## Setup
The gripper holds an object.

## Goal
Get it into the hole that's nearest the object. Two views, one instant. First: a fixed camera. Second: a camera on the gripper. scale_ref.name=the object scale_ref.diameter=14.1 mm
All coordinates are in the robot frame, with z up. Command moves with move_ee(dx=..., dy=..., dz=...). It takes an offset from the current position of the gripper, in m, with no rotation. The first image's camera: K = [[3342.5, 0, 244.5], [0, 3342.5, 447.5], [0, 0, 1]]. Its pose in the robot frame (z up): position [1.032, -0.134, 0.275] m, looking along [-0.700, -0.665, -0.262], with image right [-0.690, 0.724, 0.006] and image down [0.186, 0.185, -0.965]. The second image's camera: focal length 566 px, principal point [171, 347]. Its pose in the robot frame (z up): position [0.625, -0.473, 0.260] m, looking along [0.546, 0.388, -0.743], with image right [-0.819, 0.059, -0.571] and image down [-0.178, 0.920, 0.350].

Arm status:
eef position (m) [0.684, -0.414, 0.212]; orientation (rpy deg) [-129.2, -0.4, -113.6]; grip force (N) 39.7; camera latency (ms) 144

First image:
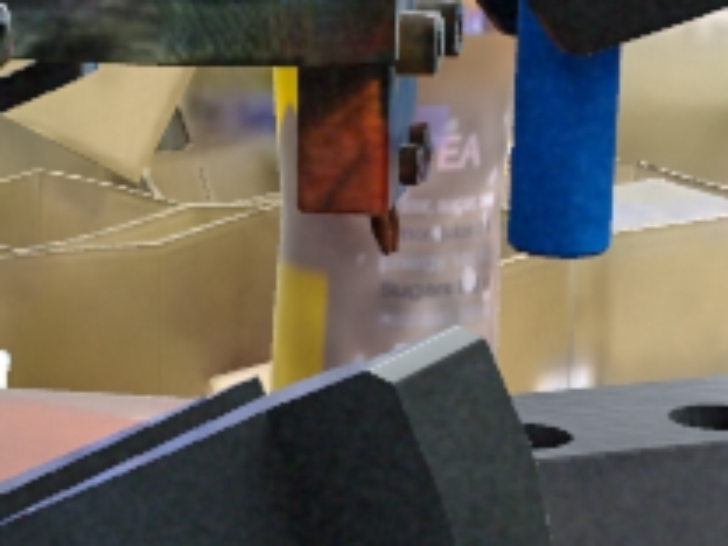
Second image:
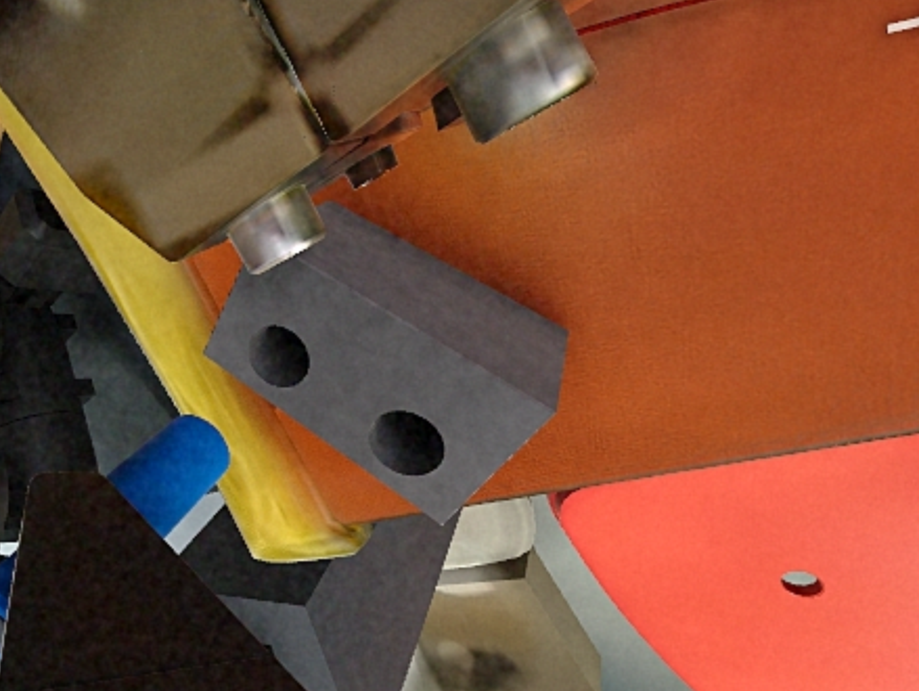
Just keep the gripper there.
move_ee(dx=0.000, dy=0.000, dz=0.000)
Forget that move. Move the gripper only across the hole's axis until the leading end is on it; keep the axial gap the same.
move_ee(dx=-0.003, dy=-0.008, dz=0.000)
